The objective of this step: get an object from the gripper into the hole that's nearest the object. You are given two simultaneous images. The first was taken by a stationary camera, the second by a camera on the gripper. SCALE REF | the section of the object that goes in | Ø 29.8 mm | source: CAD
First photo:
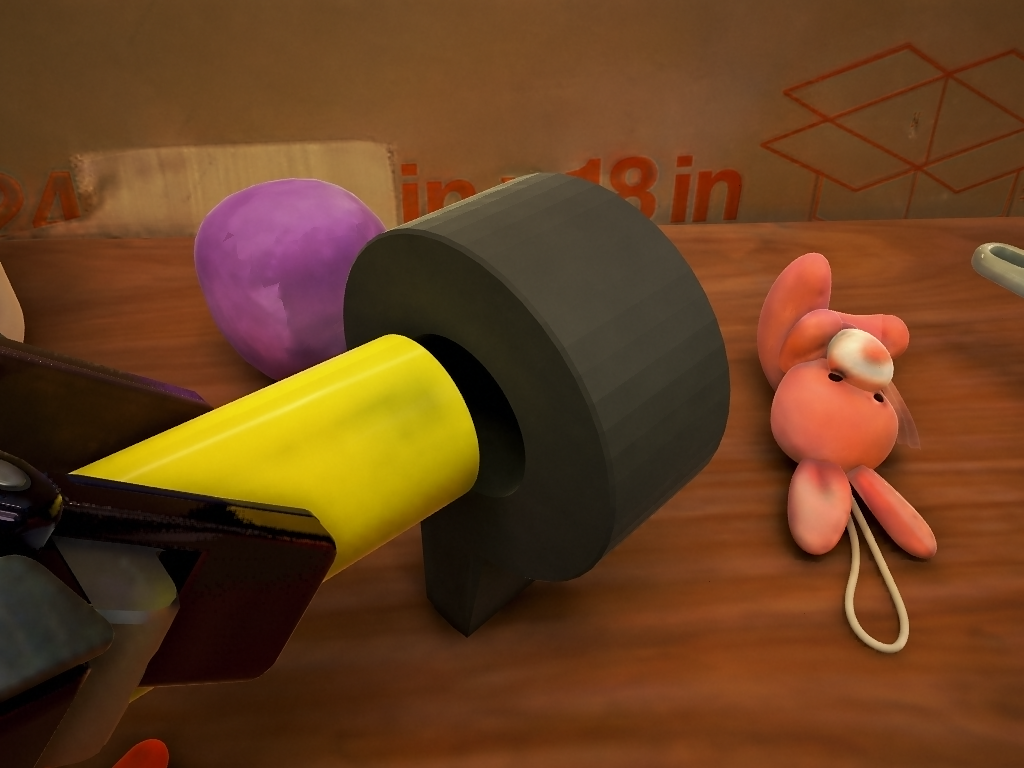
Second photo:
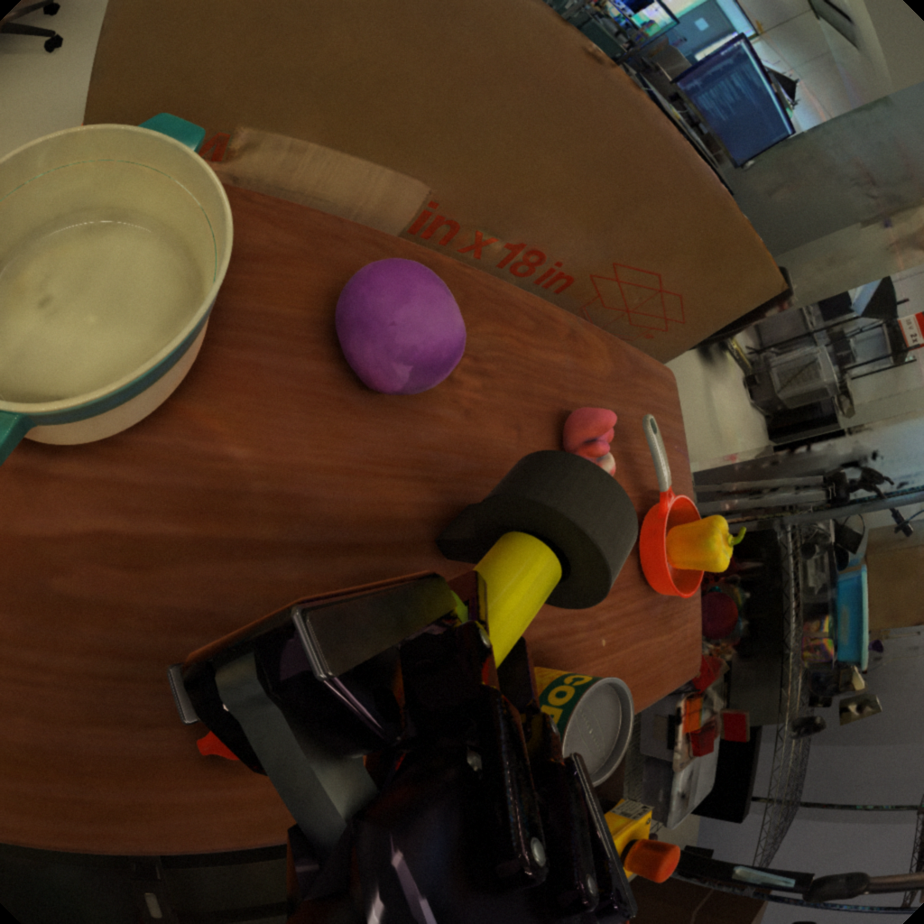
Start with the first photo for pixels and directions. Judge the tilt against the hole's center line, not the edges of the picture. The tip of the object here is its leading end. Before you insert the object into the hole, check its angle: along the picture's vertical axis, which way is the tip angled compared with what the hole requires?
Down

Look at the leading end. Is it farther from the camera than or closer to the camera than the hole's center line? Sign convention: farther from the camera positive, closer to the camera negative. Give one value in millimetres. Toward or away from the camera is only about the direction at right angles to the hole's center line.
1.4

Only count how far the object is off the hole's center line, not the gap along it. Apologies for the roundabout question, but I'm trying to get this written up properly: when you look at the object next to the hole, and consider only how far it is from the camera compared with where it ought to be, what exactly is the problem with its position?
It's too far from the camera

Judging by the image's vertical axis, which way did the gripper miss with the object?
Up

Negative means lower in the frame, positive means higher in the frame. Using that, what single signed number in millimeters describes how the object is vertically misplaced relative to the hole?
+3.6 mm
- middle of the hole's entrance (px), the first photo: [459, 417]
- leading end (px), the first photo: [422, 416]
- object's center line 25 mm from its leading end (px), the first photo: [290, 484]
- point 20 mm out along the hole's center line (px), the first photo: [364, 476]
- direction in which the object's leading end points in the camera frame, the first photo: [0.72, -0.39, 0.57]
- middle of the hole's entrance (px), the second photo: [537, 557]
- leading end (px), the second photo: [529, 559]
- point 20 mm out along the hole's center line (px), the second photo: [512, 591]
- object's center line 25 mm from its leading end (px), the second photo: [496, 603]
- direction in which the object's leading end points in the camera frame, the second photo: [0.58, -0.52, 0.63]
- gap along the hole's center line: 5.2 mm
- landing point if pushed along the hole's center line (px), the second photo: [535, 551]
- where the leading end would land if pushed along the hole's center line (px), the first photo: [445, 402]
